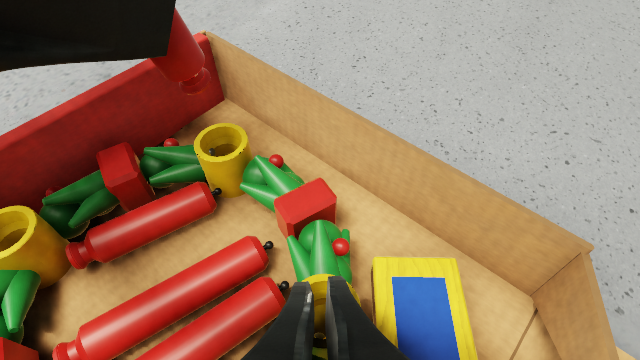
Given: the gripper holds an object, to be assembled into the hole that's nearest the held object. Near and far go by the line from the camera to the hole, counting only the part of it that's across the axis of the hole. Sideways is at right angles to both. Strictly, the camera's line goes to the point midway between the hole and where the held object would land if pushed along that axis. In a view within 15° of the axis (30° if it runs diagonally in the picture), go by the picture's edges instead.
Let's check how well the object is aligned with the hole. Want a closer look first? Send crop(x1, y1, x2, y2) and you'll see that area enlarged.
crop(110, 0, 320, 210)
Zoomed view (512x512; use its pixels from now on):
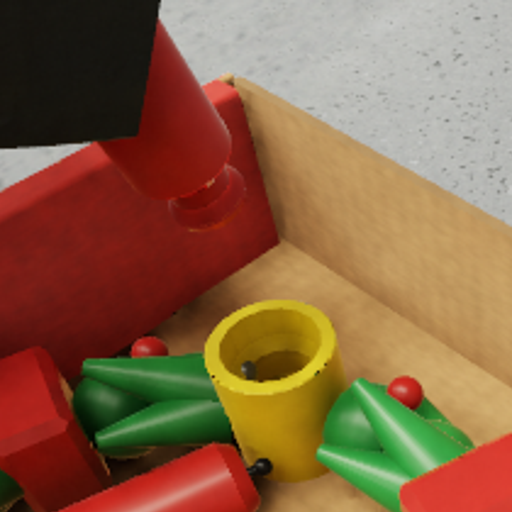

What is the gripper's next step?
Tilt the object's back end 13.1° to the right and 5.7° further from the camera, pivoting on its lower end. Then guide it straight in.
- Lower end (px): [213, 204]
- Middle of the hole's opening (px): [270, 344]
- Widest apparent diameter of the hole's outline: 104 px
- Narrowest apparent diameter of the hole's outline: 71 px
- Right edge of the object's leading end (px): [249, 188]
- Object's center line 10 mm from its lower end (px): [180, 157]
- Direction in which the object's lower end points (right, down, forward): [0.19, 0.45, 0.87]
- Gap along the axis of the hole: 32.2 mm
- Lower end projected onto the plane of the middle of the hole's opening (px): [262, 348]
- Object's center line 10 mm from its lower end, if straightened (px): [194, 148]
